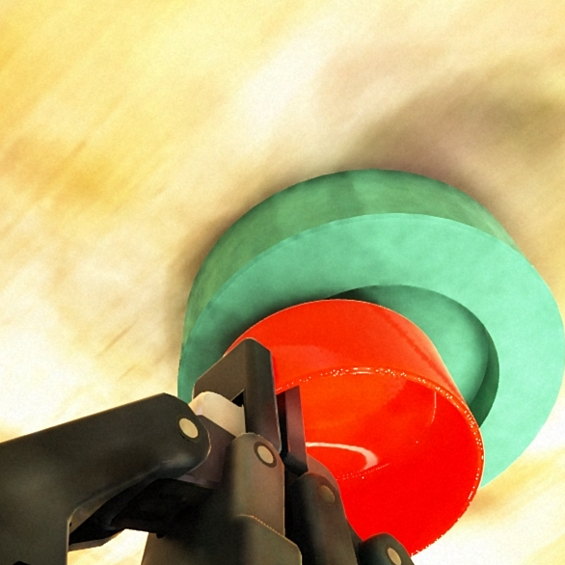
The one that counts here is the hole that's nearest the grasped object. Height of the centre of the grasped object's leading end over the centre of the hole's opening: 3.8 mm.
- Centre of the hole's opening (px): (377, 393)
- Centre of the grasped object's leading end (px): (327, 399)
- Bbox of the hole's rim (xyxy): [251, 285, 499, 484]
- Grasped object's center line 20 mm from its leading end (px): (337, 445)
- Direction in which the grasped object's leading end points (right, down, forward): [-0.15, -0.49, 0.86]
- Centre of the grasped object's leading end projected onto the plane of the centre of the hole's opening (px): (326, 391)

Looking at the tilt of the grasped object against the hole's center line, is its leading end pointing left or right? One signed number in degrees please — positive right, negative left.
-1

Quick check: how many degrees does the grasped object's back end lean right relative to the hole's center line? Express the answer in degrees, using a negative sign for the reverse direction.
1

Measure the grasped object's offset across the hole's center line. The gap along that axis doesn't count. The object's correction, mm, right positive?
15.0 mm

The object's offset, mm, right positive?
-15.0 mm

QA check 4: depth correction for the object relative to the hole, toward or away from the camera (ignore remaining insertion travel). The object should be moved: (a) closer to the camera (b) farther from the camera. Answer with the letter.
b

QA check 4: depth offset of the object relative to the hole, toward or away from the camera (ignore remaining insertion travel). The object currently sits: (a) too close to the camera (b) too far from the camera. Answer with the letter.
a

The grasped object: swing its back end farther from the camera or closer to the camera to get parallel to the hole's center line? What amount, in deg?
1° farther
